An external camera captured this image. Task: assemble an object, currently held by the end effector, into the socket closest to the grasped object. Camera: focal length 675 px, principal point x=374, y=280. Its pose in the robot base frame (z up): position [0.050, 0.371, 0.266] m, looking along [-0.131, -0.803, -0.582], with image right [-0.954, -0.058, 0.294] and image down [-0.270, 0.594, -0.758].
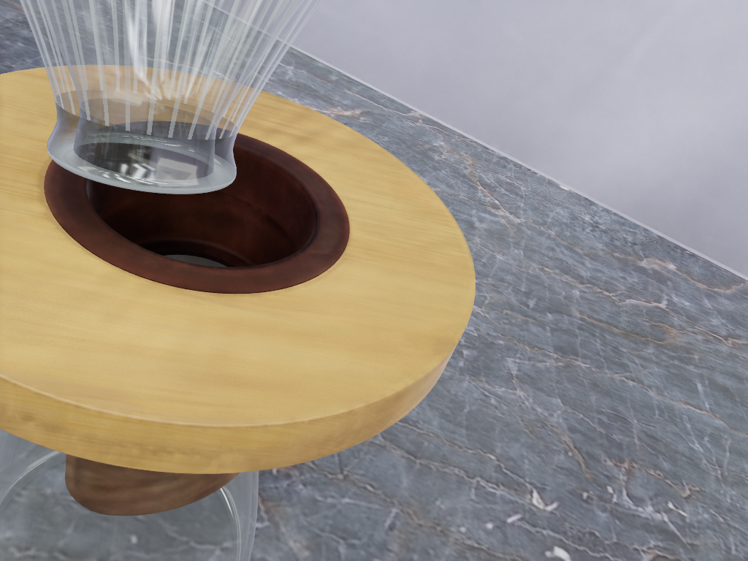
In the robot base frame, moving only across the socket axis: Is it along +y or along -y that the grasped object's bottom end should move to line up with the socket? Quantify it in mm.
9 mm -y
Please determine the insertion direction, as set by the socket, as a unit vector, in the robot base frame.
[0.00, 0.00, -1.00]
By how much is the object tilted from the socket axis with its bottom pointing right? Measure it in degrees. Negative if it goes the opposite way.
1.2
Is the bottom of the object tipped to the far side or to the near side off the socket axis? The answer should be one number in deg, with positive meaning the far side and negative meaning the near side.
-14.6
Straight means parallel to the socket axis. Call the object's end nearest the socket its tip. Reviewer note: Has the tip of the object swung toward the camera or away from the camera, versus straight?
The tip has swung 14.6° toward the camera.
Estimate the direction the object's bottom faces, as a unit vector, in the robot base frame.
[-0.07, 0.24, -0.97]
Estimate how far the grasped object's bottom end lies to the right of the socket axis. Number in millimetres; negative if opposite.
-13
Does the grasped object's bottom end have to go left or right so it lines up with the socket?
right
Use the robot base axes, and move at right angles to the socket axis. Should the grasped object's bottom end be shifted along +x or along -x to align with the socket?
-x
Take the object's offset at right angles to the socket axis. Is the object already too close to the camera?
Yes
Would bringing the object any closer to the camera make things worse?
Yes
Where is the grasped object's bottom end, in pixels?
x=145, y=165
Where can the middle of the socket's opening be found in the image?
x=208, y=194
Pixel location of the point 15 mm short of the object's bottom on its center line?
x=153, y=85
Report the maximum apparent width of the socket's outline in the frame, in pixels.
232
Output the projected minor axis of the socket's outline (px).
121
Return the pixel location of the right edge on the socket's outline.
x=316, y=213
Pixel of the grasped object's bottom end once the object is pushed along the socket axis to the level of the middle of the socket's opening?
x=141, y=202
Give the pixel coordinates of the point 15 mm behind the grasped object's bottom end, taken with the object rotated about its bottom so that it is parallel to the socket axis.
x=153, y=92
